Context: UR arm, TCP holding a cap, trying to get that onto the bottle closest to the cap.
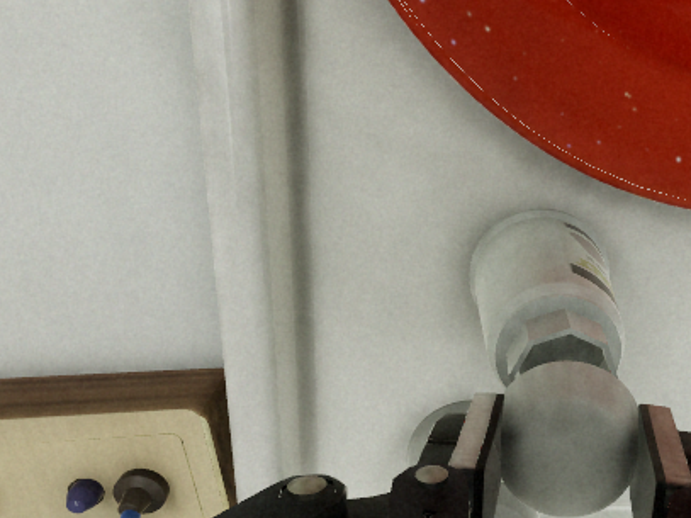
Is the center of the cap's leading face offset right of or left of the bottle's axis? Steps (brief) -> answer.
Leading end at [567, 425], bottle at [564, 378]
Gap along the axis ≈ 15.1 mm
Pushed straight on, it lands at [559, 390]
Its miss has a component of 7.0 px left
Scale that way ≈ 4.19 px/mm
Offset = 7.0 / 4.19 = 1.7 mm
Answer: left

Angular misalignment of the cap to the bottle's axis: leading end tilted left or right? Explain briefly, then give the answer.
Leading end at [567, 425]
10 mm back along its center line: [566, 451]
If it were straight, that would be at [573, 452]
The difference has a component of 6.6 px left
At about 4.8 px/mm, that's 6.6 / 4.8 = 1.4 mm
Its back end leans asin(1.4 / 10) = 8° that way, so its leading end points right
Answer: right

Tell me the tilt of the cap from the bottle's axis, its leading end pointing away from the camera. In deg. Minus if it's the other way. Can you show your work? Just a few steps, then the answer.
Leading end at [567, 425]
10 mm back along its center line: [566, 451]
If it were straight, that would be at [573, 452]
The difference has a component of 2.4 px towards the camera
At about 3.92 px/mm, that's 2.4 / 3.92 = 0.6 mm
Its back end leans asin(0.6 / 10) = 3° that way, so its leading end points away from the camera
Answer: 3

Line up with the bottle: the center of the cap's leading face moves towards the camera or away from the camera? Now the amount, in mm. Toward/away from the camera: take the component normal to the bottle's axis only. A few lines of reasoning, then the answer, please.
Leading end at [567, 425], bottle at [564, 378]
Gap along the axis ≈ 15.1 mm
Pushed straight on, it lands at [559, 390]
Its miss has a component of 11.5 px away from the camera
Scale that way ≈ 3.6 px/mm
Offset = 11.5 / 3.6 = 3.2 mm
Answer: towards, 3.2 mm
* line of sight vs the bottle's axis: 31°
